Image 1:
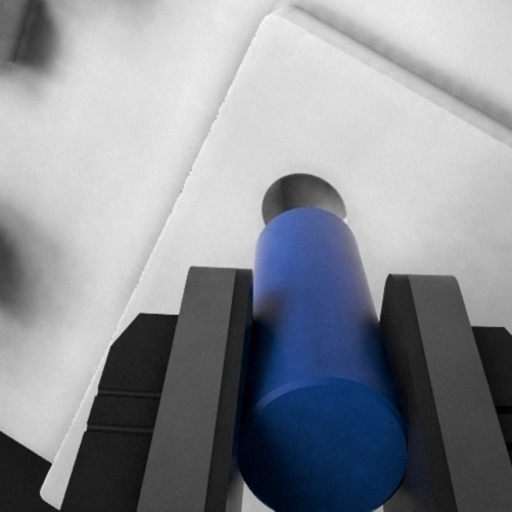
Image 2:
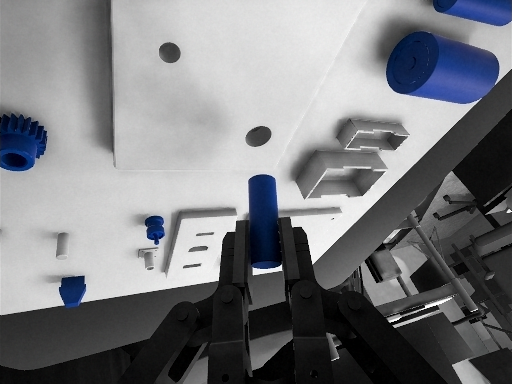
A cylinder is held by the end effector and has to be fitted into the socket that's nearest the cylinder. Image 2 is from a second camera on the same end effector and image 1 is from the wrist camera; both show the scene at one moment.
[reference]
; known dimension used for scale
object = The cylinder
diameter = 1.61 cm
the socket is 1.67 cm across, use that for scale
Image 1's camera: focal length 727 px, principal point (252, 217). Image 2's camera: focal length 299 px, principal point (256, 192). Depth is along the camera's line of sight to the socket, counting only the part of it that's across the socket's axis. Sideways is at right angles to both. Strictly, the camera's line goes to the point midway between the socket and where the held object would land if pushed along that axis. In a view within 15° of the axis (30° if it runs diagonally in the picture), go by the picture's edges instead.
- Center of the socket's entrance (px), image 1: (303, 214)
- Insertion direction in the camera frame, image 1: [0.30, -0.40, 0.87]

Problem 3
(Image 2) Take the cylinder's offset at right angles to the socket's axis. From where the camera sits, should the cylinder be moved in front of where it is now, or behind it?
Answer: in front

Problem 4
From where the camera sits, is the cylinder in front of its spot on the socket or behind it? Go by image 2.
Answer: behind
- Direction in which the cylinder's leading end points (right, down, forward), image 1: [0.04, -0.32, 0.95]
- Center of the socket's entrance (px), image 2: (258, 136)
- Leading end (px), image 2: (261, 180)
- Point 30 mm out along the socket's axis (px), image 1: (258, 288)
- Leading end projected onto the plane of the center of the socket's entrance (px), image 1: (341, 189)
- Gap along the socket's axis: 28 mm
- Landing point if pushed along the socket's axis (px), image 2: (248, 147)

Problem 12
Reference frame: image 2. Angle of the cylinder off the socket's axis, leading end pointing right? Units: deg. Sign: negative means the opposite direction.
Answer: 16

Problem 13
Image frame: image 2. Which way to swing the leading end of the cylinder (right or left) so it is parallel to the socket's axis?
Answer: Left

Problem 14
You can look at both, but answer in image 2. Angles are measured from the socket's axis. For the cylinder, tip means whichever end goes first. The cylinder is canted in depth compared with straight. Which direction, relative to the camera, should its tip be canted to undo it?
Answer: Away from the camera
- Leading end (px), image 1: (306, 255)
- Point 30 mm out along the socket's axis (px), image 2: (273, 173)
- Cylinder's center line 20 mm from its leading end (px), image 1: (311, 313)
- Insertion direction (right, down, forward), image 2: [-0.29, -0.78, 0.55]

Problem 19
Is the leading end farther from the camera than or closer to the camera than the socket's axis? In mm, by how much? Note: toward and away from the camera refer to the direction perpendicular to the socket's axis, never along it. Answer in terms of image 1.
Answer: 9 mm closer

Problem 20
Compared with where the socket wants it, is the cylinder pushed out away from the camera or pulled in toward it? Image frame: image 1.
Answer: Pulled in
